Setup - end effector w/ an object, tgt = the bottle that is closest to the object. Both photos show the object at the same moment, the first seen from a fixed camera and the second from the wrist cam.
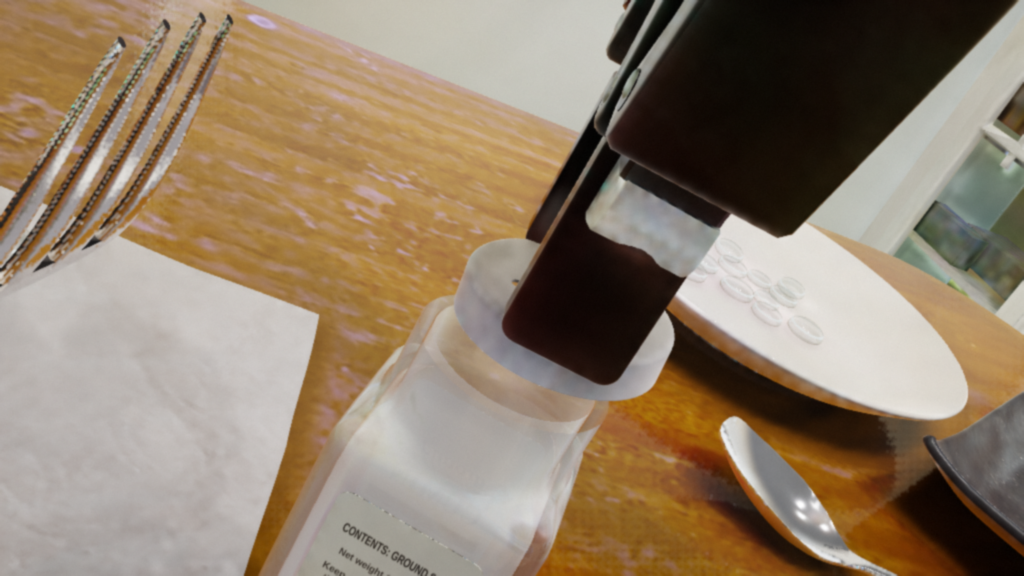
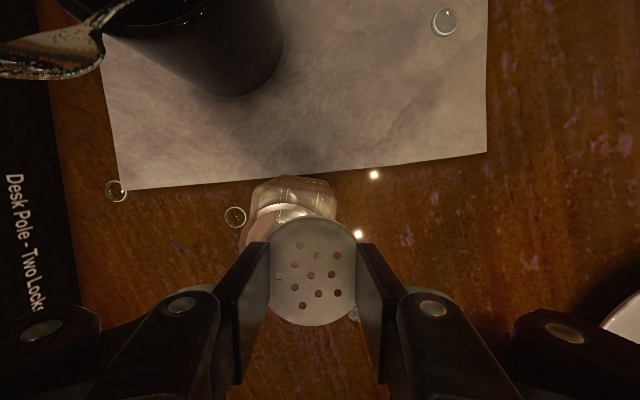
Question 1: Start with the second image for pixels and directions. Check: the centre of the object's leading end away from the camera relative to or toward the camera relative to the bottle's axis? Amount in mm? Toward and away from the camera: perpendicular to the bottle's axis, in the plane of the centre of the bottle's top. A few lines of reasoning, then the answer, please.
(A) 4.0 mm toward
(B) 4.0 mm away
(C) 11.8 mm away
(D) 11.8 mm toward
The second image: leading end at (312, 265), bottle at (285, 248)
The first image: leading end at (556, 333), bottle at (515, 359)
Let g be the gap along the axis, d the offset away from the second image's camera, and s the offset to the right in the second image
s ≈ 11.6 mm
In the second image it looks 3.1 mm out along the axis: 0.37 g + 0.92 d - 0.14 s = 3.1
In the first image it looks 8.1 mm out along the axis: 0.88 g + 0.48 s = 8.1
Solving: g = 2.9 mm, d = 4.0 mm
Answer: B

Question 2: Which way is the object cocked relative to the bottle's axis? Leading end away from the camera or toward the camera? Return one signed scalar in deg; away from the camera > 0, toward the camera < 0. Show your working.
Leading end at (312, 265)
10 mm back along its center line: (311, 274)
If it were straight, that would be at (311, 277)
The difference has a component of 3.0 px toward the camera
At about 2.63 px/mm, that's 3.0 / 2.63 = 1.1 mm
Its back end leans asin(1.1 / 10) = 6° that way, so its leading end points away from the camera
Answer: 6
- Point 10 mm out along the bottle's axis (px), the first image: (541, 316)
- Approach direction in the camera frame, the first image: [-0.44, 0.79, 0.43]
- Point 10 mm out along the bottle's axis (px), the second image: (282, 258)
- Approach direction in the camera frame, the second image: [-0.02, -0.17, 0.99]
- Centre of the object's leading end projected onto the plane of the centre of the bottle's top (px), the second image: (312, 262)
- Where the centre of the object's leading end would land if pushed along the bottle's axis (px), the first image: (549, 345)

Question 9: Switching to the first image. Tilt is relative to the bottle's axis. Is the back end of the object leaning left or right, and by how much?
Left, 7°

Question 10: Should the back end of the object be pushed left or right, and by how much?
Right, 7°
